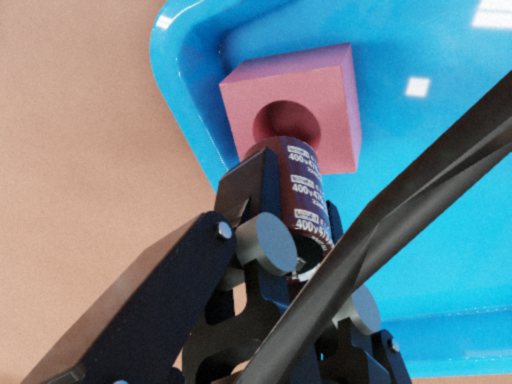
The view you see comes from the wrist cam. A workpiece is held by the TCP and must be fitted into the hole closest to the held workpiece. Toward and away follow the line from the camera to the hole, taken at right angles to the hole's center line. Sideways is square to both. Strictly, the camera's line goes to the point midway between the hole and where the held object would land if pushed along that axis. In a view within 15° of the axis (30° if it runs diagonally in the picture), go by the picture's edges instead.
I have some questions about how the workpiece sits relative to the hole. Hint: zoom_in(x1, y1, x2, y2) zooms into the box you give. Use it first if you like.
zoom_in(200, 80, 390, 270)
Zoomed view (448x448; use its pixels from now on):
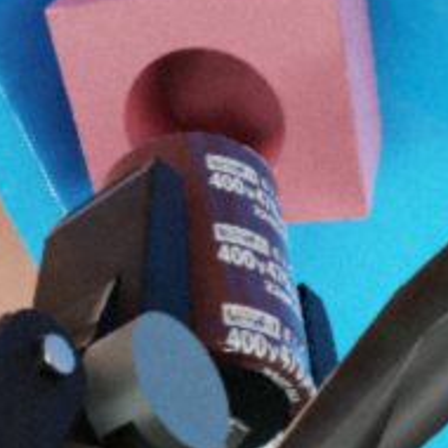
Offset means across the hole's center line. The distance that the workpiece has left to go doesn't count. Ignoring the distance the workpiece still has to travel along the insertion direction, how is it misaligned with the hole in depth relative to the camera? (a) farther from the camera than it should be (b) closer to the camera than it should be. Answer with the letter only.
b
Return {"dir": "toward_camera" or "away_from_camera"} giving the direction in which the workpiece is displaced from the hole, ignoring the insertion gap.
{"dir": "toward_camera"}
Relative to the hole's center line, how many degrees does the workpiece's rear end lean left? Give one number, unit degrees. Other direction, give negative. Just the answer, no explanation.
-20
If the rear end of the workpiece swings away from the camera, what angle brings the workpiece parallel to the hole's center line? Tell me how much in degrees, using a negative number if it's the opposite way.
-6
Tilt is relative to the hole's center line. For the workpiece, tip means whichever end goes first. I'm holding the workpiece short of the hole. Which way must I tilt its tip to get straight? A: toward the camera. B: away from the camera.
B
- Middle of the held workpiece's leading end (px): (187, 202)
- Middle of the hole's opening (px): (202, 126)
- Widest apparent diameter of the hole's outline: 164 px
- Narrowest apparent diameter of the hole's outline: 147 px
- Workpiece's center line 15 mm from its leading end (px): (192, 263)
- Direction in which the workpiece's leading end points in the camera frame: [-0.02, -0.70, 0.71]
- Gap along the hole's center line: 32 mm
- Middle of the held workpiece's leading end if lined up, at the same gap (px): (164, 201)
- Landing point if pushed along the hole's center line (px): (223, 127)
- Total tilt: 20°
